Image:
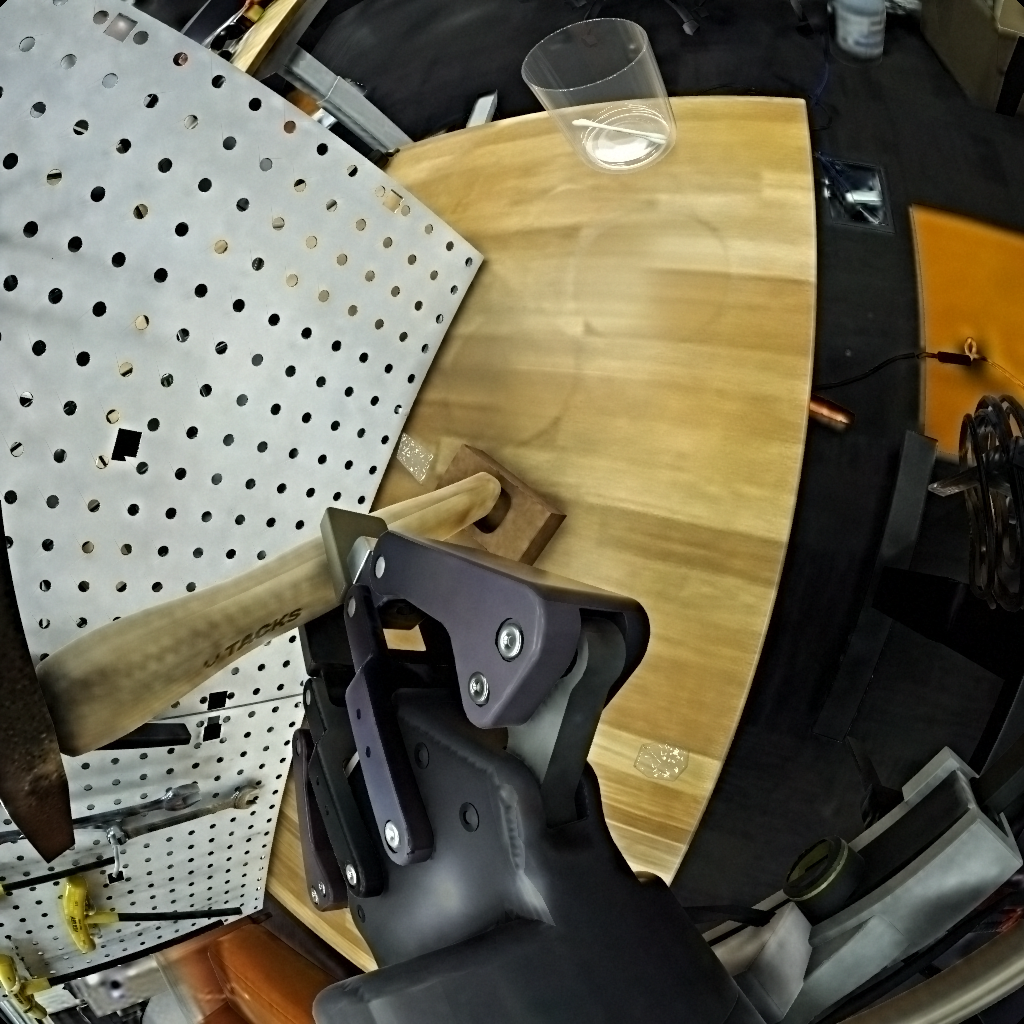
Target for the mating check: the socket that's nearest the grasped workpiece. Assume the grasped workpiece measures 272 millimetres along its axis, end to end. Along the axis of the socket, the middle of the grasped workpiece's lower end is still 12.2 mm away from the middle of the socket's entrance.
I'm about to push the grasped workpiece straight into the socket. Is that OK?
Not yet. Tilt the grasped workpiece's rear end 13° up in the image and 13° farther from the camera, pivoting on its leading end. Move the grasped workpiece 7.9 mm down in the image. Then slide it straight in.
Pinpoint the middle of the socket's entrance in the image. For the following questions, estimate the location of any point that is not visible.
(490,509)
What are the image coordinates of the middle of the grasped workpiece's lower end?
(482,494)
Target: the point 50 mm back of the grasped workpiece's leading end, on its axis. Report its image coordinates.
(448,510)
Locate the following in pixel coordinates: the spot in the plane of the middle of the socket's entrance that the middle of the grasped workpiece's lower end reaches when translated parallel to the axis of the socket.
(492,496)
